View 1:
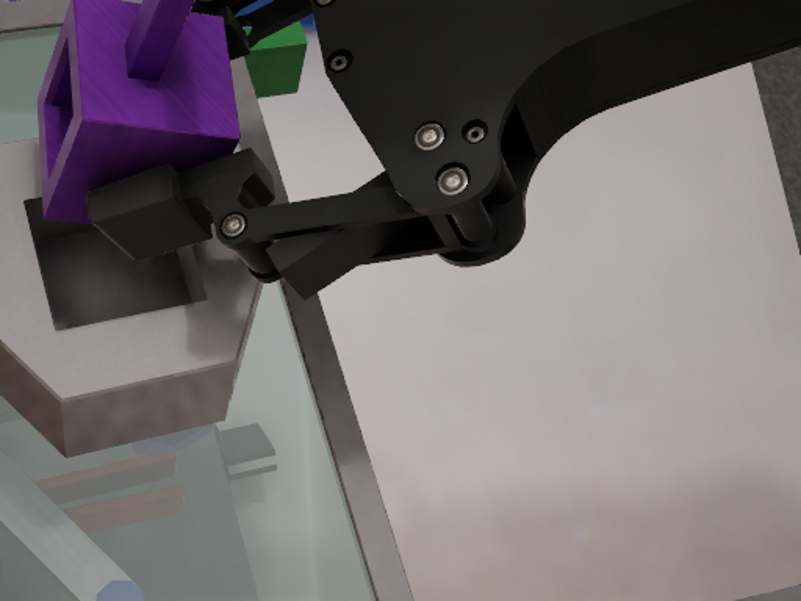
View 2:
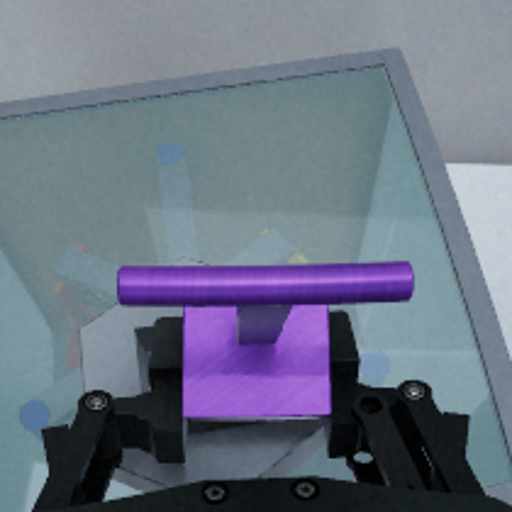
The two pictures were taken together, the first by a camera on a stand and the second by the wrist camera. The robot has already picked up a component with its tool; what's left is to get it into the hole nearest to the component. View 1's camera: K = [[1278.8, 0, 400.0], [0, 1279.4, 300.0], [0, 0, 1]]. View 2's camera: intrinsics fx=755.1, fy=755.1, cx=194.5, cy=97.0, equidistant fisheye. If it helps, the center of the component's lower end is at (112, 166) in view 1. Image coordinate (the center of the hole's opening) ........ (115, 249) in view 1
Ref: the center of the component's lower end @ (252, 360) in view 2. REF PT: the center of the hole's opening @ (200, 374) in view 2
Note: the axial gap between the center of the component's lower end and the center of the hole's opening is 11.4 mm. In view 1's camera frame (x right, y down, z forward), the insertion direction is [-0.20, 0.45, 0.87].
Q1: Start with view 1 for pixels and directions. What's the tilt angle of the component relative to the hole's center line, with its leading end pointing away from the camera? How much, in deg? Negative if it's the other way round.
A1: -3
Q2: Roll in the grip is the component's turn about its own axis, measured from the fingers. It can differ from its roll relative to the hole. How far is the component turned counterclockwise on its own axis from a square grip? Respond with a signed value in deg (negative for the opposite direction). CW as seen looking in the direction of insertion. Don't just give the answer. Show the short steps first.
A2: Across its leading end, its midline runs from (39, 158) to (181, 173)
Square in the fingers, that would run from (39, 160) to (181, 172)
So it's rolled about 1° clockwise
Answer: -1
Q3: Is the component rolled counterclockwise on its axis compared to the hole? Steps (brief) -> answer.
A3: Across its leading end, its midline runs from (39, 158) to (181, 173)
Matched to the hole, that would run from (41, 168) to (179, 164)
So it's rolled about 9° clockwise
Answer: no
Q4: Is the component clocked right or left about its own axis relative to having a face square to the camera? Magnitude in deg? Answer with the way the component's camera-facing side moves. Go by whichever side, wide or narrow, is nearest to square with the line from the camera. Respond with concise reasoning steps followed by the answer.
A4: Across its leading end, its midline runs from (39, 158) to (181, 173)
Square to the camera, that would run from (44, 136) to (179, 195)
So it's rolled about 23° right
Answer: right, 23°
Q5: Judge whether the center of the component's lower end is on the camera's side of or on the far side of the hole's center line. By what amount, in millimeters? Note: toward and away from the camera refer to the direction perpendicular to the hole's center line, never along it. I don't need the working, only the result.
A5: far side, 13.6 mm
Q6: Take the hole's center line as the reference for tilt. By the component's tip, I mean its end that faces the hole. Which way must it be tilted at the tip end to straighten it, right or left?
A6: right
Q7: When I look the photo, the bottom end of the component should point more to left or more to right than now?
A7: right
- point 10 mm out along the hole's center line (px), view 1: (115, 226)
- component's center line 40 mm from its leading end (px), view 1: (166, 45)
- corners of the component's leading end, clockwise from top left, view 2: (192, 302), (311, 300), (314, 418), (190, 420)
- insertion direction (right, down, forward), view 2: [0.08, 0.64, 0.77]
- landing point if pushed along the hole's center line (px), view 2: (252, 374)
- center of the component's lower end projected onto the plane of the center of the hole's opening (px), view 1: (112, 195)
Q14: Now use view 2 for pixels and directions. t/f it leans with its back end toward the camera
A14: true
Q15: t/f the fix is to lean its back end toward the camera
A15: false
